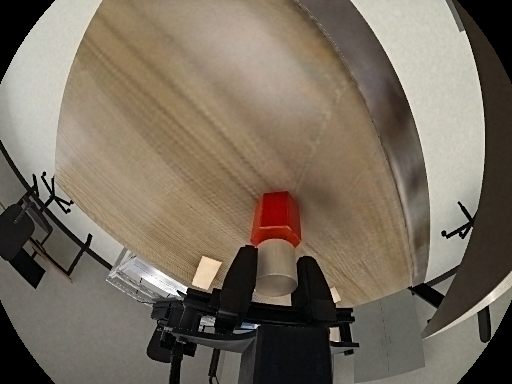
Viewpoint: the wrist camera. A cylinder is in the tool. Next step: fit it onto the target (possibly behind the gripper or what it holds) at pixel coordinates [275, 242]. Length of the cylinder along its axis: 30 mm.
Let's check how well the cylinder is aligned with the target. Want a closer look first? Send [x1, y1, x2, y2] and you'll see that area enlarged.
[220, 170, 350, 300]
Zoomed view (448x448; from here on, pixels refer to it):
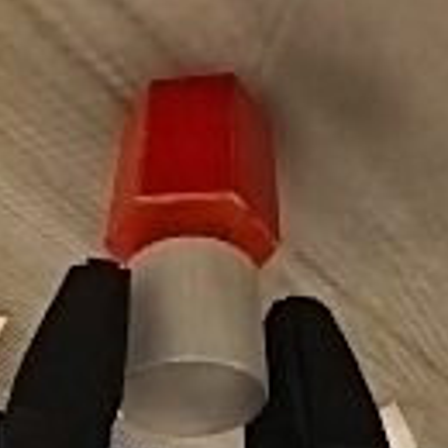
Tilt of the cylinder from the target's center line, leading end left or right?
left
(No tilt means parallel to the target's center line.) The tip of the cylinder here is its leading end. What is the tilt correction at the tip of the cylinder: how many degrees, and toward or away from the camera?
8° toward the camera
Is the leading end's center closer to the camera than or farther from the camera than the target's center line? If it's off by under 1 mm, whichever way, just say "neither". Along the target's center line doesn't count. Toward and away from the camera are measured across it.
closer
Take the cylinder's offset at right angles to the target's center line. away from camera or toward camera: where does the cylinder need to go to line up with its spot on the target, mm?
away from camera, 4.1 mm
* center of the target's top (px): (190, 250)
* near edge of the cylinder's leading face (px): (193, 235)
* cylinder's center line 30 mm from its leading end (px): (188, 402)
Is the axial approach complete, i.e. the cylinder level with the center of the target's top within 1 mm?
no
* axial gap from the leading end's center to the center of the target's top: 11.9 mm
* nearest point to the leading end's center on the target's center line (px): (187, 293)
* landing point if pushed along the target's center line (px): (193, 239)
